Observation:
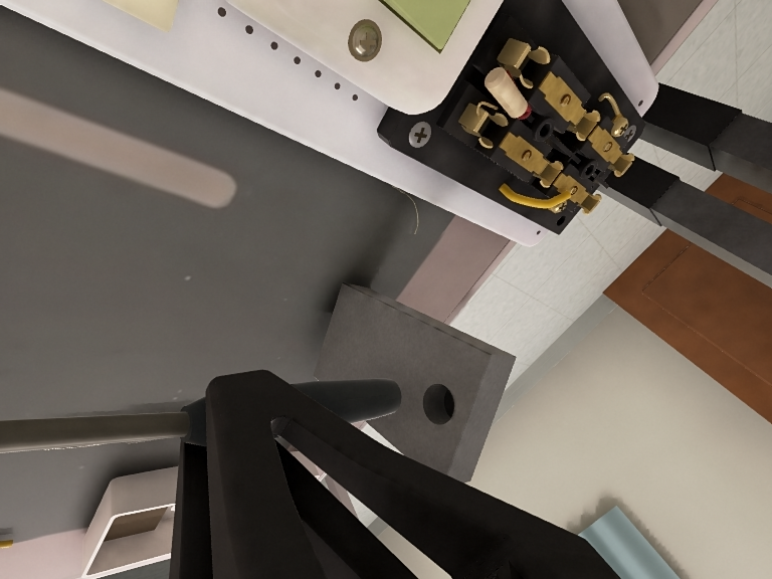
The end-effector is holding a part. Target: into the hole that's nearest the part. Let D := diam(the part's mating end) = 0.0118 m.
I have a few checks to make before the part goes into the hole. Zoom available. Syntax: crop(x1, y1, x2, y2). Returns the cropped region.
crop(300, 320, 500, 520)
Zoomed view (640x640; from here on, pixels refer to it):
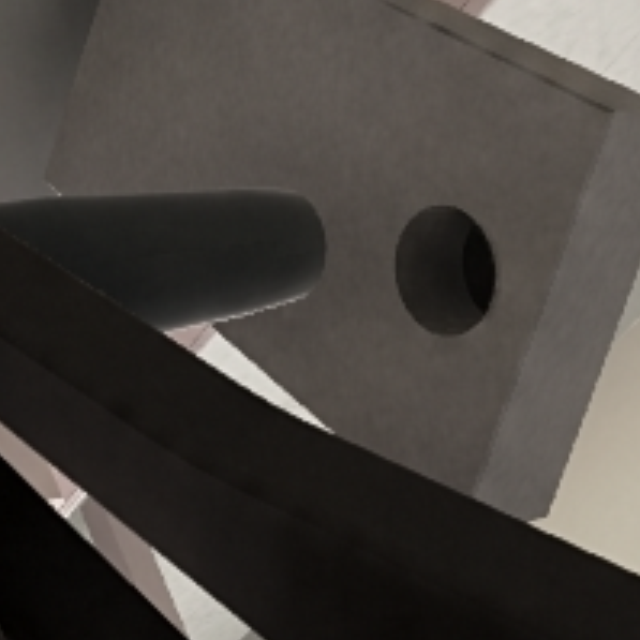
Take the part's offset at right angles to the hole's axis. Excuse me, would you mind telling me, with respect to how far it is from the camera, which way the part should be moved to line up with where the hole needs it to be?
Nearer the camera
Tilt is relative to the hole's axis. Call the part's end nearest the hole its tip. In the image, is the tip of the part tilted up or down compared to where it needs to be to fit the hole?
up
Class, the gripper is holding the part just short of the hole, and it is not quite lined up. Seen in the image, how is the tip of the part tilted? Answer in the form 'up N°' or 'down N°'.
up 3°
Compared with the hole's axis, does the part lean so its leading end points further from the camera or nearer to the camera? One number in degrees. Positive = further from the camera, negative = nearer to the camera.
3
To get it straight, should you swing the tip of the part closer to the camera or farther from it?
closer
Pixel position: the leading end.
(297, 243)
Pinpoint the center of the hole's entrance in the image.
(443, 269)
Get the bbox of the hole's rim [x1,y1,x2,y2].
[394, 204, 495, 336]
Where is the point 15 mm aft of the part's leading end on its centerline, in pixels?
(191, 255)
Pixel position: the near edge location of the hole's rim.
(495, 268)
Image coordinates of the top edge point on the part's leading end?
(293, 194)
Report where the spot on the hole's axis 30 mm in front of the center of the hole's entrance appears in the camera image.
(245, 281)
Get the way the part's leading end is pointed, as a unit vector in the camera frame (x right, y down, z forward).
[0.66, 0.12, 0.74]
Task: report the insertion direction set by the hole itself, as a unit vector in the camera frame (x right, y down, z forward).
[0.71, 0.16, 0.69]
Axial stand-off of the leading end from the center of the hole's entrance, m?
0.0208 m
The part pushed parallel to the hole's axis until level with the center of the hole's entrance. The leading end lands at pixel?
(427, 239)
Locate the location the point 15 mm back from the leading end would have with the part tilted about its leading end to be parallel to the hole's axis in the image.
(184, 246)
